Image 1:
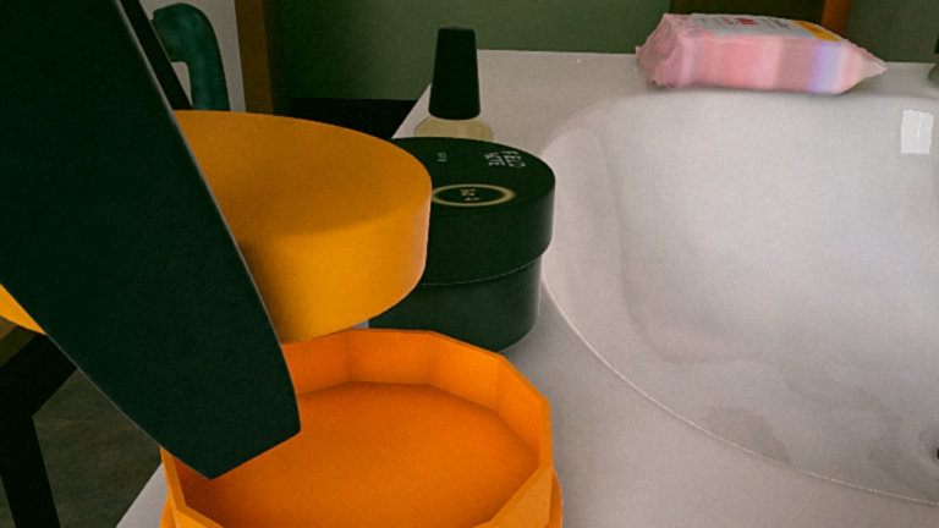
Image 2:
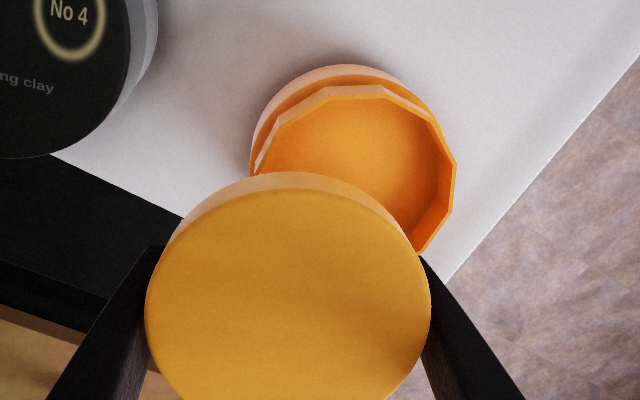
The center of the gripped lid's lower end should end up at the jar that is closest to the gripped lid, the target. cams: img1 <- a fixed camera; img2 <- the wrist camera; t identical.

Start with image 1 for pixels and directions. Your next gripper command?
Swing the gripped lid's rear end 5° left, pivoting on its leading end. Move the gripped lid 0.0227 m right and 0.0185 m towards the camera. Then push it straight on.
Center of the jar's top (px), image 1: (363, 420)
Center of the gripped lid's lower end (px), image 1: (212, 251)
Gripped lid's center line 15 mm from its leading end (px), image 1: (210, 167)
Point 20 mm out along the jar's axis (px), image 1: (358, 319)
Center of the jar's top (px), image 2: (356, 194)
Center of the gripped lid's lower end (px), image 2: (289, 293)
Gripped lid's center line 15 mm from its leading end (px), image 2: (291, 323)
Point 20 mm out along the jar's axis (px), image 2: (366, 223)
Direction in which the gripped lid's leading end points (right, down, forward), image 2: [-0.08, -0.34, 0.94]
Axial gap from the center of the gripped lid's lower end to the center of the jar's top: 0.0263 m
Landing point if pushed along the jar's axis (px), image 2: (288, 246)
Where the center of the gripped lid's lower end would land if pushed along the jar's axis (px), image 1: (229, 379)
